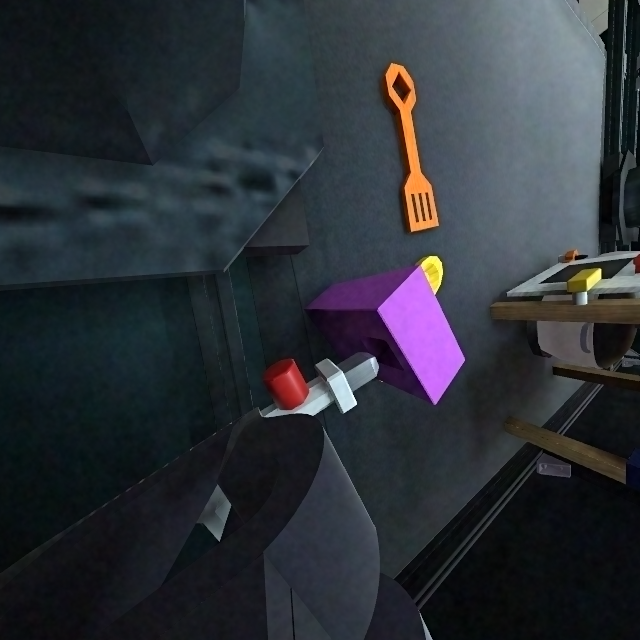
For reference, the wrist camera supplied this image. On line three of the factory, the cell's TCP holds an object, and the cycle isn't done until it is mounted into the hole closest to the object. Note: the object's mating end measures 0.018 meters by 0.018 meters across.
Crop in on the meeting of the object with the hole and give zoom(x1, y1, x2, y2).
zoom(270, 260, 480, 470)
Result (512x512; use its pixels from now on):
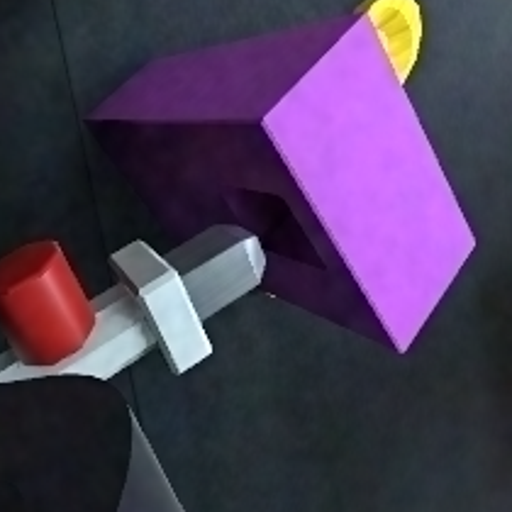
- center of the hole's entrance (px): (267, 224)
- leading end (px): (252, 242)
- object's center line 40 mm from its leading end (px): (70, 356)
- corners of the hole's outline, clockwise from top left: (213, 182), (281, 195), (329, 271), (256, 247)
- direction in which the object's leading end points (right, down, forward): [0.86, -0.45, 0.22]
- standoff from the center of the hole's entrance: 6.2 mm
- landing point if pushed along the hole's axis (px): (271, 220)
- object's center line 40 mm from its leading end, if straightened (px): (106, 411)

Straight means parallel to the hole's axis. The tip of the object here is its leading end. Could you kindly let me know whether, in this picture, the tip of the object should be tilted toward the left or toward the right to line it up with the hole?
The tip should be tilted toward the left.

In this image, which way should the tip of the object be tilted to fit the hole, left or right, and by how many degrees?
Left, 15 degrees

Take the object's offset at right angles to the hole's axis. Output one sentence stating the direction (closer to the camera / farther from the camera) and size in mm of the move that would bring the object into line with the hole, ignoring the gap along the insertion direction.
Move it 2.7 mm farther from the camera.

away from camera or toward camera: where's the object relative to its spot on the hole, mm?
toward camera, 2.7 mm

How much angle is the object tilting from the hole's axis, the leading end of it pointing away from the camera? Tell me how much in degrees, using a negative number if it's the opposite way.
1
